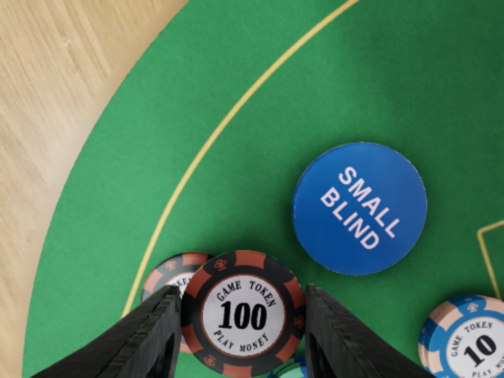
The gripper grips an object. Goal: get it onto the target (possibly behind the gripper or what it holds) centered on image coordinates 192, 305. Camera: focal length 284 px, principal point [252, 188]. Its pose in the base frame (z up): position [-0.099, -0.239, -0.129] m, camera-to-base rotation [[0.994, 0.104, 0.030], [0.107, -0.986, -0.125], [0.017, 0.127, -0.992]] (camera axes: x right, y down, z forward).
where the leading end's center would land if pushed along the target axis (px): [244, 288]
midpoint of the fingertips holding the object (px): [243, 302]
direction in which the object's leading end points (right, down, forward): [-0.02, -0.03, 1.00]
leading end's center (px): [243, 311]

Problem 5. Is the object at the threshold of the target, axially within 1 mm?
no

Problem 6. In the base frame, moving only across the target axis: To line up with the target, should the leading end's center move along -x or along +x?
-x
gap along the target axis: 15.0 mm

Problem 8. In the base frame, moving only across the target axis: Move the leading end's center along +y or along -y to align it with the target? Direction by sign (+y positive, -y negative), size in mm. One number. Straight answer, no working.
-8.5
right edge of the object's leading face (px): [304, 322]

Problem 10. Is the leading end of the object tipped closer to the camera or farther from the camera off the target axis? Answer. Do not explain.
farther
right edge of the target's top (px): [245, 315]
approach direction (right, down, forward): [-0.02, -0.13, 0.99]

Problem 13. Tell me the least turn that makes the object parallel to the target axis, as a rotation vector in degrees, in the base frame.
[5, 0, 0]

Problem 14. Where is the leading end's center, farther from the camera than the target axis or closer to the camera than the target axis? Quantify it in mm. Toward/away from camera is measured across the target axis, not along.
closer, 10.2 mm

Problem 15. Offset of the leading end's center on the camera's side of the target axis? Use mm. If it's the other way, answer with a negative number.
+10.2

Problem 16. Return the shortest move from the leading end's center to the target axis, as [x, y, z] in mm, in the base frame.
[-18.4, -8.5, 0.0]

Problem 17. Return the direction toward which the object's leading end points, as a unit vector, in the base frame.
[0.01, -0.10, -1.00]
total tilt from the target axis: 5°
